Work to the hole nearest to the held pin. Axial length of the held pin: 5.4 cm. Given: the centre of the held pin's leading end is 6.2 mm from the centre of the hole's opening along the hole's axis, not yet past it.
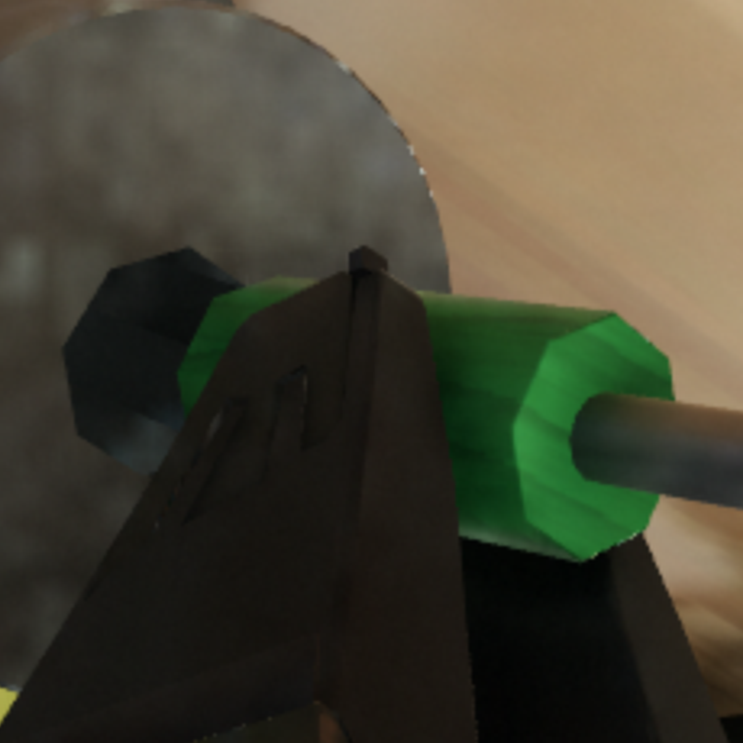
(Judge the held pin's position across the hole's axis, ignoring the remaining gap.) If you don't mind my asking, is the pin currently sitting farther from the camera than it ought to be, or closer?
farther

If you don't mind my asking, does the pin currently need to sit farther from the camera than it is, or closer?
closer

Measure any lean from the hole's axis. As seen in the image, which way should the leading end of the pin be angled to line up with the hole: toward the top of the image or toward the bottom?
top

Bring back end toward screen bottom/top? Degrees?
Toward screen bottom, 7°
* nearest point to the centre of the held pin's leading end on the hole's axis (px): (213, 380)
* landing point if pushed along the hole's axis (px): (212, 363)
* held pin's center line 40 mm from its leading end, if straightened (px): (665, 539)
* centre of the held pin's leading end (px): (260, 382)

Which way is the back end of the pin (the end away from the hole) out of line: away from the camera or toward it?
Away from the camera

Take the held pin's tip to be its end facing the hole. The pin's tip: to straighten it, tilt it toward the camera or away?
Away, by 4°.
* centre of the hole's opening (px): (166, 361)
